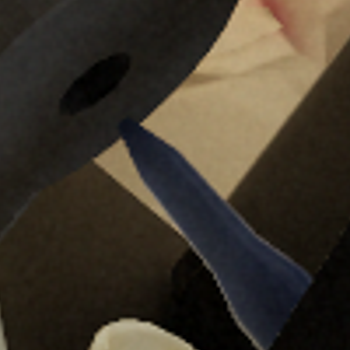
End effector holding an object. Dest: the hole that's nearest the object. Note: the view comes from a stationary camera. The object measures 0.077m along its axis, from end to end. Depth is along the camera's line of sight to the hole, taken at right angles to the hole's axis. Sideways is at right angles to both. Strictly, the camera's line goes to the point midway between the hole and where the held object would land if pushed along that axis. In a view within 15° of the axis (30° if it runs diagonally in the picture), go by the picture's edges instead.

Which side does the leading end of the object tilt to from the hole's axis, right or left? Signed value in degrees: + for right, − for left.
-0.5

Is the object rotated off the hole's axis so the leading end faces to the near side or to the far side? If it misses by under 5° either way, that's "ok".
ok
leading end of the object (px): (123, 122)
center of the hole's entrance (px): (95, 84)
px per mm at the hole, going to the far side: 2.8
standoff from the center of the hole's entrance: 6 mm
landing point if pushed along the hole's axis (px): (96, 89)
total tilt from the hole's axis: 1.6°
